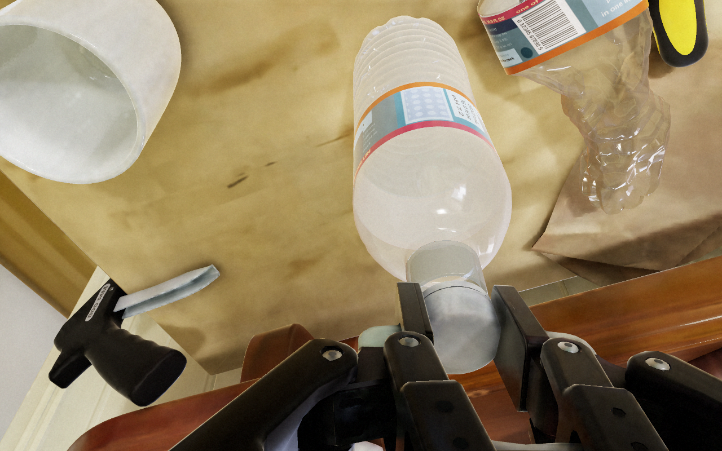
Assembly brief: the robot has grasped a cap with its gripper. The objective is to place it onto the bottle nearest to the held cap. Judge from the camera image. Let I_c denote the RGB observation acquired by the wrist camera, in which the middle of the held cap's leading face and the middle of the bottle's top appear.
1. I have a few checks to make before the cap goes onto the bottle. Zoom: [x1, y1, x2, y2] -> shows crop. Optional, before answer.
[370, 260, 520, 410]
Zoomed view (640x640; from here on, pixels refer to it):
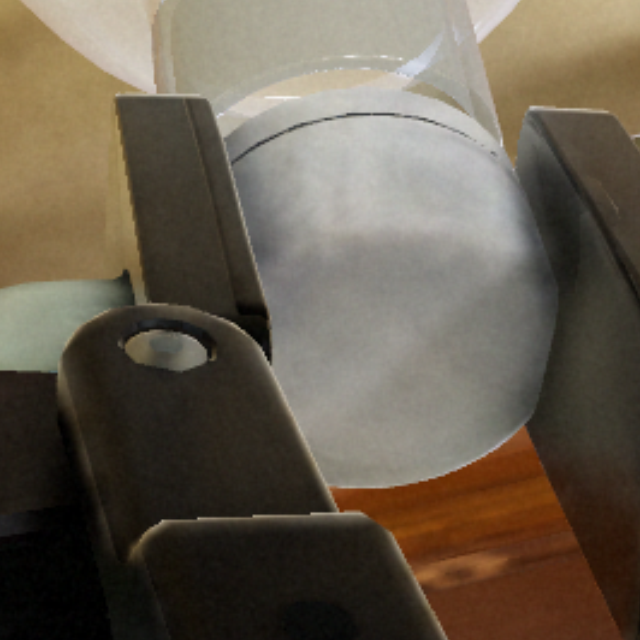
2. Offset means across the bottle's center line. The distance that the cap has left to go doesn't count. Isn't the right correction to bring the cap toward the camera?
Yes
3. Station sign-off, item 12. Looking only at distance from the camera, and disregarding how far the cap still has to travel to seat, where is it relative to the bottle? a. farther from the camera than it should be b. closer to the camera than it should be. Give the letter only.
a
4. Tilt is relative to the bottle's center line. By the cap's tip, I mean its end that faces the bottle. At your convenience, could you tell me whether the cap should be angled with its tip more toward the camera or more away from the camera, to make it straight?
Toward
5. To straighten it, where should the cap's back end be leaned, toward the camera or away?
It should be leaned away from the camera.
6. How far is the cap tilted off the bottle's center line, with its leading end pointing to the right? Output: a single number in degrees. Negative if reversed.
-3
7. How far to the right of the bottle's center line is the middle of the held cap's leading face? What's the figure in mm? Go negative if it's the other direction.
0.2
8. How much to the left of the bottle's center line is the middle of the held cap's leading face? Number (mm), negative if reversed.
-0.2
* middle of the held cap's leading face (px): (347,226)
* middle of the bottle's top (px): (335,175)
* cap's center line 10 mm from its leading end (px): (369,312)
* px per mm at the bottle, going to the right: 13.0
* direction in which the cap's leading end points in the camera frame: [-0.01, -0.48, 0.88]
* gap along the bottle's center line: 4.3 mm
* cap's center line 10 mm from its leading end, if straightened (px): (366,331)
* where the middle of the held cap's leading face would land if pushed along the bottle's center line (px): (339,183)
